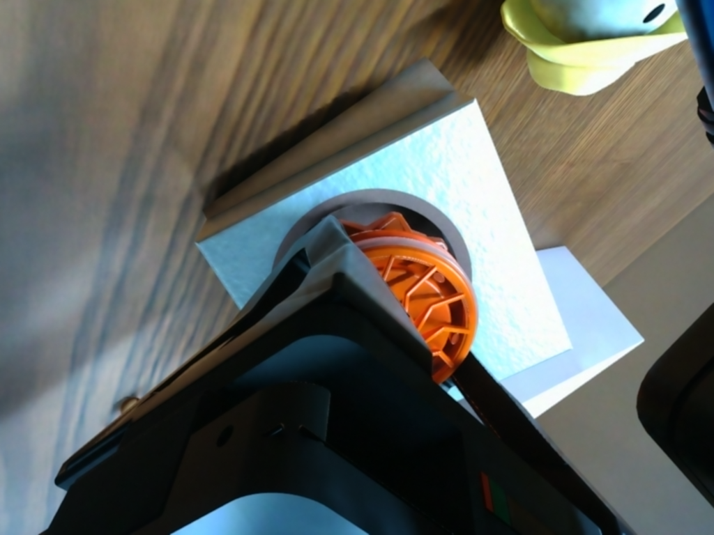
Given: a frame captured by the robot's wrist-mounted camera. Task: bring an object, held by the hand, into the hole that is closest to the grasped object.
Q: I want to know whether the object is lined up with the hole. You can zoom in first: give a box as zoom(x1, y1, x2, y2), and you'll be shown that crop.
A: zoom(220, 90, 540, 410)
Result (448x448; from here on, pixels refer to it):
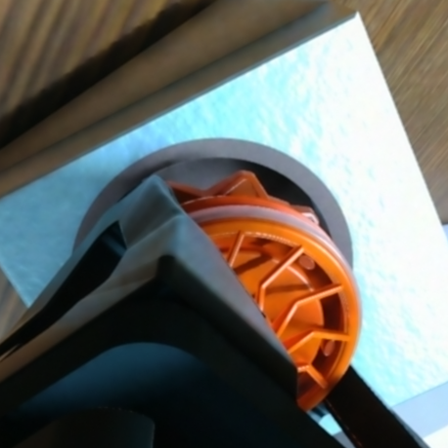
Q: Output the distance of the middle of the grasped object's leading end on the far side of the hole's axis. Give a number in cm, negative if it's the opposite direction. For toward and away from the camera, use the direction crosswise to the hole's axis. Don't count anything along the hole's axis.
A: -0.3
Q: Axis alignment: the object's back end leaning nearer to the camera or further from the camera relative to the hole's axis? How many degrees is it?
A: 4° further
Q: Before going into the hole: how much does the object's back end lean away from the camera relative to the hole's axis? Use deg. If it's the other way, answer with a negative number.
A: 4
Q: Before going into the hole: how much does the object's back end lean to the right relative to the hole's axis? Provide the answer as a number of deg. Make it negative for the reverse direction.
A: 1
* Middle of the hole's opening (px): (213, 275)
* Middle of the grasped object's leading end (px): (214, 278)
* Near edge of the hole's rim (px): (184, 161)
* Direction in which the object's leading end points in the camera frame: [-0.12, -0.45, 0.88]
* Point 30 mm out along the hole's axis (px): (230, 342)
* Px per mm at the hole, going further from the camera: 4.0
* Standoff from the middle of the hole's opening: 0.7 cm
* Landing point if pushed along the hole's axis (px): (210, 264)
